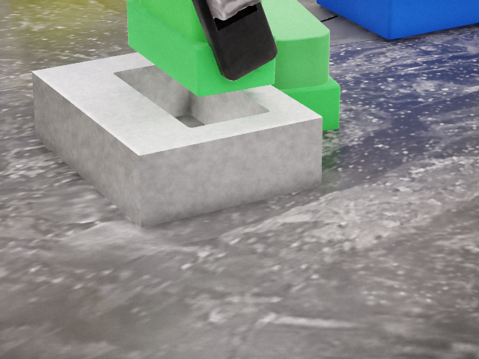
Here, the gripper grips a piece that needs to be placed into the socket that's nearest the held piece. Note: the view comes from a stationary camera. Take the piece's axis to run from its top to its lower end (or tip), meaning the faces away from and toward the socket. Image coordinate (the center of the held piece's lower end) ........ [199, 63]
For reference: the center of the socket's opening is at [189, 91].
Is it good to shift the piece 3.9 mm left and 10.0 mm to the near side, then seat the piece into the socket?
Yes. It's already straight, so go ahead.
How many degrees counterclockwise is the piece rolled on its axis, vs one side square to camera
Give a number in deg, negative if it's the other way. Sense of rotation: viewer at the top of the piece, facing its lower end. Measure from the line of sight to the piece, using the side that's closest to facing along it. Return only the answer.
26
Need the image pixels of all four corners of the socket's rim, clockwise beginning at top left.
[111, 72], [188, 58], [271, 111], [189, 128]
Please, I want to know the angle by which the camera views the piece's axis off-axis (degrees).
70°
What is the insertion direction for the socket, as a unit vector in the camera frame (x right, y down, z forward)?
[0.00, 0.92, 0.40]
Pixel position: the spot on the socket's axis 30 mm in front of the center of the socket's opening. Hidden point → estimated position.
[188, 14]
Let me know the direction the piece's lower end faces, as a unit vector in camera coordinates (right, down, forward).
[-0.01, 0.91, 0.40]
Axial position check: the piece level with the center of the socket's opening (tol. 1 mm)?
no
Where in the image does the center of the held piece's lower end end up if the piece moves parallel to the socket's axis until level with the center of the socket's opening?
[199, 82]
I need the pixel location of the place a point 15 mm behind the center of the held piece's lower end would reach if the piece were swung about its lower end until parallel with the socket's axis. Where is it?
[198, 25]
